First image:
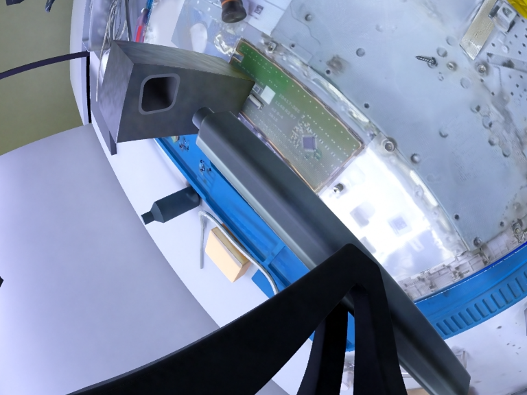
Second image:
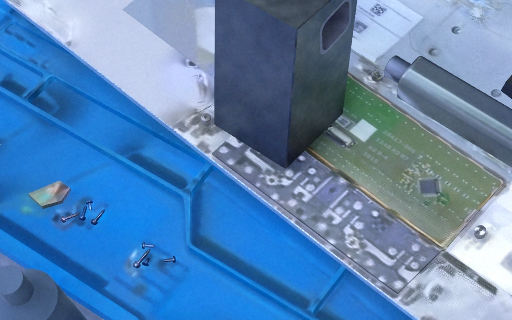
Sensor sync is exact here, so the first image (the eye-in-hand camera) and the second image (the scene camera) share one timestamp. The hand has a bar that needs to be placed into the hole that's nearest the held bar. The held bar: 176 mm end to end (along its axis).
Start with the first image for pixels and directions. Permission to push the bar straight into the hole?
Not yet. Move the bar 8 mm left and 5 mm closer to the camera. Then slide it straight in.
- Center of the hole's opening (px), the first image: (159, 94)
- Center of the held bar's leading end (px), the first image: (201, 115)
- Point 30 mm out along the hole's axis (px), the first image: (187, 126)
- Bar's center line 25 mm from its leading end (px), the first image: (235, 151)
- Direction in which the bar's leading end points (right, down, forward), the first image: [-0.66, -0.71, 0.24]
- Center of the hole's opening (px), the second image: (335, 26)
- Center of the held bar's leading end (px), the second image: (390, 65)
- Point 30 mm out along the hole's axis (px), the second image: (395, 59)
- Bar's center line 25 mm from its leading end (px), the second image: (440, 95)
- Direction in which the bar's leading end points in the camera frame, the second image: [-0.77, -0.52, 0.37]
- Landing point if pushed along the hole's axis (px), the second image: (338, 36)
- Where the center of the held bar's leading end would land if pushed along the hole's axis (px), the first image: (175, 89)
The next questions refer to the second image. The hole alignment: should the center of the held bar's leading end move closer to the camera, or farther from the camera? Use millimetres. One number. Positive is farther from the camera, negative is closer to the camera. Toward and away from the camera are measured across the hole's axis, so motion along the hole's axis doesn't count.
-8
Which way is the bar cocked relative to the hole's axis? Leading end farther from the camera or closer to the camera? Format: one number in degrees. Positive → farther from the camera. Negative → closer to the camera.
-1
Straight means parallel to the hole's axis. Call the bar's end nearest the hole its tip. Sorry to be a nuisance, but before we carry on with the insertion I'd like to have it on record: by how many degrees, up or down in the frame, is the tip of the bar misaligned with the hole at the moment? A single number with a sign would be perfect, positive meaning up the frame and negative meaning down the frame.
+2°
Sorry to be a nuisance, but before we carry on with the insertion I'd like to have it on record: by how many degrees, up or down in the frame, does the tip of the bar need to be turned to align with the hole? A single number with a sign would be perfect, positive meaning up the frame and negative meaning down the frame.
-2°
